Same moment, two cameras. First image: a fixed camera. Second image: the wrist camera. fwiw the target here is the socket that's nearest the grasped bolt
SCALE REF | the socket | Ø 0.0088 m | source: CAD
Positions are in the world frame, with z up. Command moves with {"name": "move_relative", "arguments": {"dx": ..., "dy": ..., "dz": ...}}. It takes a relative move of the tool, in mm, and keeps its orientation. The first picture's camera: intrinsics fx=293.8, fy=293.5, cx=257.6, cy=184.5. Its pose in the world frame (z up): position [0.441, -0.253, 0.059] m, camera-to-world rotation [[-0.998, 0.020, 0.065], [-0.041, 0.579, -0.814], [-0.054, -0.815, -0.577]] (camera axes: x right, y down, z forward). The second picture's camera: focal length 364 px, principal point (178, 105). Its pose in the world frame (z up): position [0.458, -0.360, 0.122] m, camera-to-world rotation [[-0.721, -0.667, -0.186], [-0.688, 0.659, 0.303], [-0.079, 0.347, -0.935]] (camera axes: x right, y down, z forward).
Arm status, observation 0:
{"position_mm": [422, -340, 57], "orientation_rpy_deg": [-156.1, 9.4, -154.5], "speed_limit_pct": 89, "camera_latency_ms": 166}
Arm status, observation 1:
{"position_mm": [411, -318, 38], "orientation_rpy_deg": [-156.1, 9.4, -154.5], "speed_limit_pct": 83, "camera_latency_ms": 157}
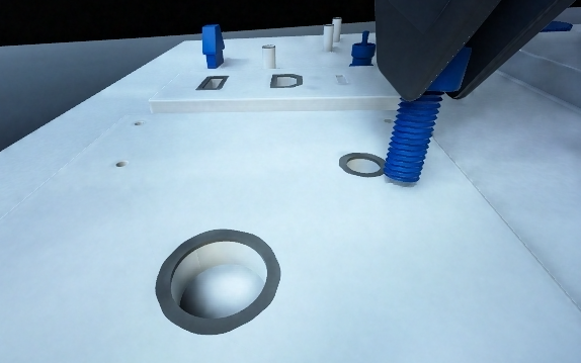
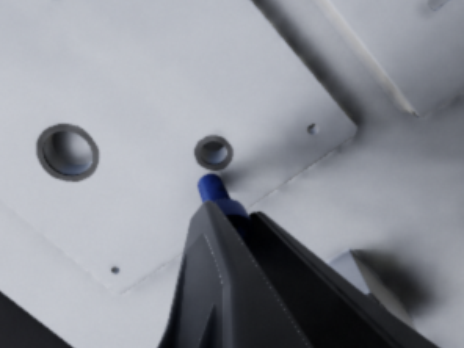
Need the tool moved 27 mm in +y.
{"name": "move_relative", "arguments": {"dx": 0, "dy": 27, "dz": 0}}
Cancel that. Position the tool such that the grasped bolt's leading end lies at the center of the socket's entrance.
{"name": "move_relative", "arguments": {"dx": 6, "dy": -8, "dz": -2}}
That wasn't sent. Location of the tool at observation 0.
[422, -340, 57]
